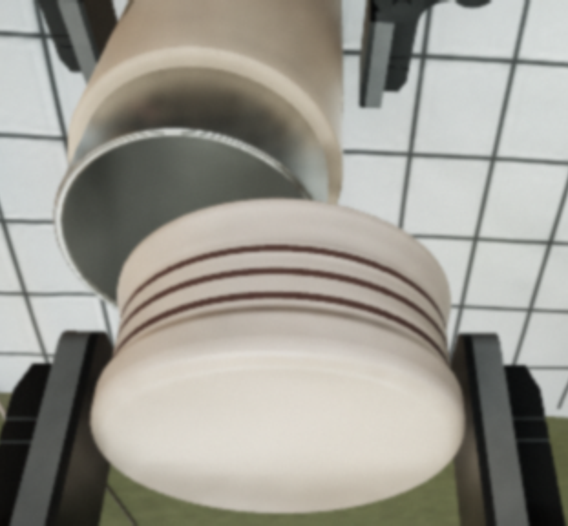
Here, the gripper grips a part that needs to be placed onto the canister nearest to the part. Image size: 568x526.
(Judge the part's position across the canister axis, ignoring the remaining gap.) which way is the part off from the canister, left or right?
right

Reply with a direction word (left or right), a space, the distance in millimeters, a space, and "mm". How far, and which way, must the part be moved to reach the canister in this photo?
left 20.8 mm

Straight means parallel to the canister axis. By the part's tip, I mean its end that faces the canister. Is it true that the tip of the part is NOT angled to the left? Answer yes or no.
no

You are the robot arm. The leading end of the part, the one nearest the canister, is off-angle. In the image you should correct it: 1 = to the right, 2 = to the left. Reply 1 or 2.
1

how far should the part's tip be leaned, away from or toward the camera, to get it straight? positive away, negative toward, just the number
+10°

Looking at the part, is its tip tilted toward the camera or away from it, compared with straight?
toward
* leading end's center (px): (287, 307)
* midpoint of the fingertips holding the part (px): (286, 359)
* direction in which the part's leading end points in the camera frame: [-0.03, -0.79, 0.61]
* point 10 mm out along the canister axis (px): (185, 275)
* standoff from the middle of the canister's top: 16.8 mm
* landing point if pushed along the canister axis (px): (291, 251)
